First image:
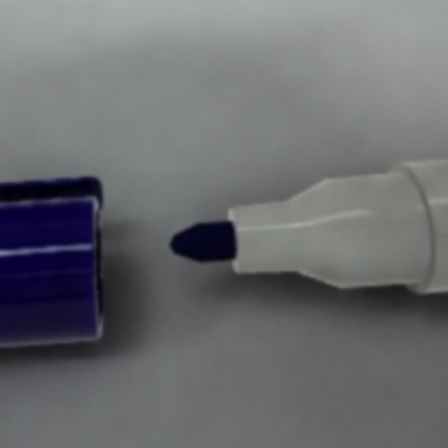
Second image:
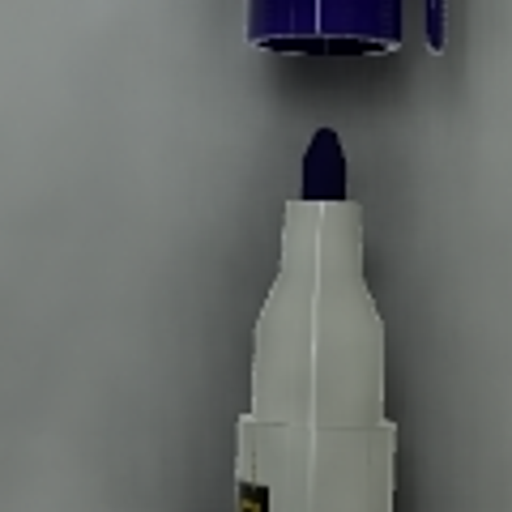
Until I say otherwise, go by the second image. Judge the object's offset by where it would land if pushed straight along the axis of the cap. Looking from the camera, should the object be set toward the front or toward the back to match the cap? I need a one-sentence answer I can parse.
It should be set toward the back.
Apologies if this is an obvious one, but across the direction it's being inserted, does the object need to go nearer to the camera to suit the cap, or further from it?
further
